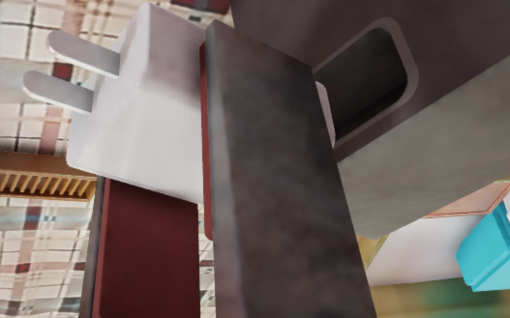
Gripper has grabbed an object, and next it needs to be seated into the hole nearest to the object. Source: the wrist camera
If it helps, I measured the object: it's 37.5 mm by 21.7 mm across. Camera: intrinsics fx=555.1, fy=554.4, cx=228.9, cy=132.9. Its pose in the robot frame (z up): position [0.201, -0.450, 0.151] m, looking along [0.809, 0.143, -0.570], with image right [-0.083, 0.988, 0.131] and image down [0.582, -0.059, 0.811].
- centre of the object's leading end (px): [279, 152]
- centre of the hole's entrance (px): [336, 97]
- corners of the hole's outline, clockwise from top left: [277, 102], [384, 18], [413, 90], [292, 170]
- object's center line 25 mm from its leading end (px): [191, 119]
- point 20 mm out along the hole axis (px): [281, 69]
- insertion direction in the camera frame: [0.76, 0.29, 0.58]
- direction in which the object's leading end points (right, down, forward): [0.82, 0.31, 0.49]
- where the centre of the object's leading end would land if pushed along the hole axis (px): [311, 164]
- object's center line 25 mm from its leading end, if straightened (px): [197, 122]
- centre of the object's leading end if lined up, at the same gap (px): [305, 81]

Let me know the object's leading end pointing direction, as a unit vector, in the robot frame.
[0.51, 0.86, 0.08]

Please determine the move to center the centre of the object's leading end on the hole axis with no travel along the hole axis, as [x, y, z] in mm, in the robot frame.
[-10.5, 7.3, -13.3]

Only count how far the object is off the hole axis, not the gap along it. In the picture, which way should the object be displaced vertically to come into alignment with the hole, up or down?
Up

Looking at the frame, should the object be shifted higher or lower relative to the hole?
Higher

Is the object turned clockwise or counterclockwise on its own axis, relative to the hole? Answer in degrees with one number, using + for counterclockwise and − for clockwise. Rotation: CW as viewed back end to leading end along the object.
-1.1

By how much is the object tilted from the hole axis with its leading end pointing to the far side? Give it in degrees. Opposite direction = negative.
-6.4

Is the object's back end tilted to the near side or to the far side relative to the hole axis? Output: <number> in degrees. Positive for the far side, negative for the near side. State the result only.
6.4
